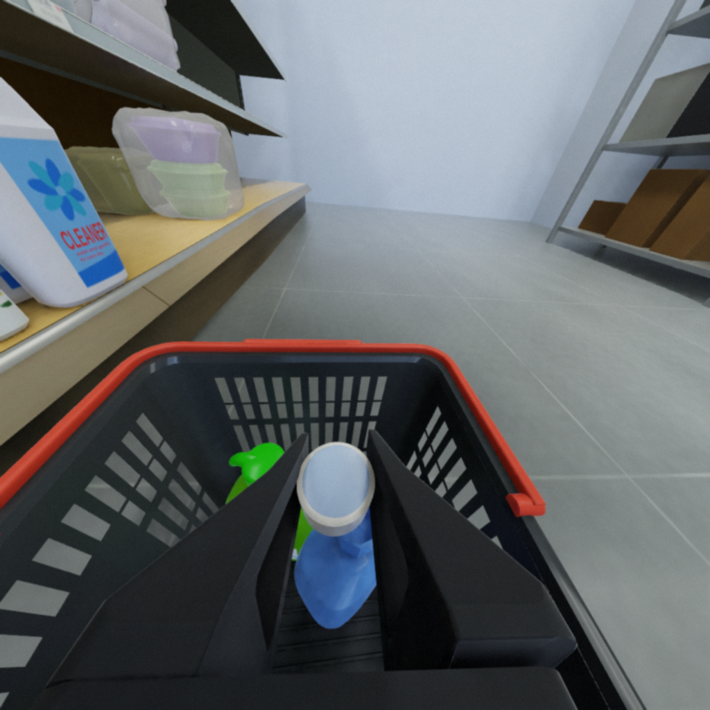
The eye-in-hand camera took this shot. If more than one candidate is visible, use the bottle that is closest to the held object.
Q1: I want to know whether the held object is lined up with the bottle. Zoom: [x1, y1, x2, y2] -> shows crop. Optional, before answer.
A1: [220, 410, 410, 600]
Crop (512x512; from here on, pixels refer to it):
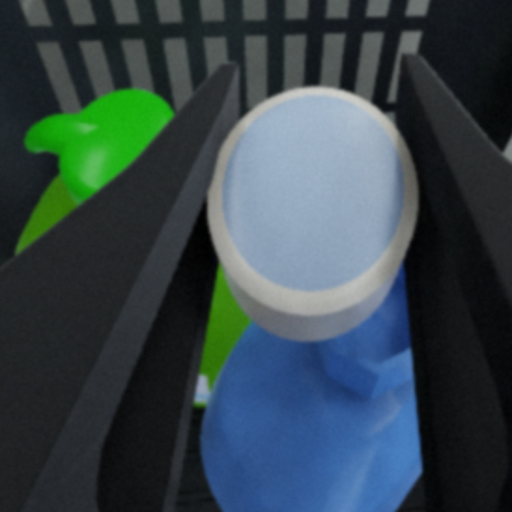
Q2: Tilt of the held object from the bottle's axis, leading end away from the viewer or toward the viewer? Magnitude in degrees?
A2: away, 5.4°
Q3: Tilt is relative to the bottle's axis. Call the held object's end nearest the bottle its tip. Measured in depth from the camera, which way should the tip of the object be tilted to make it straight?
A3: Toward the camera
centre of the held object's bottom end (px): [312, 229]
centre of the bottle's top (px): [377, 292]
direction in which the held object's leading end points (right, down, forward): [-0.07, 0.72, 0.69]
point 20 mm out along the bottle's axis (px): [388, 251]
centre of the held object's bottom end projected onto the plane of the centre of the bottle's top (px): [309, 283]
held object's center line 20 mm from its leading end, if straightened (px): [316, 173]
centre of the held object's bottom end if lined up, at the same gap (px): [391, 239]
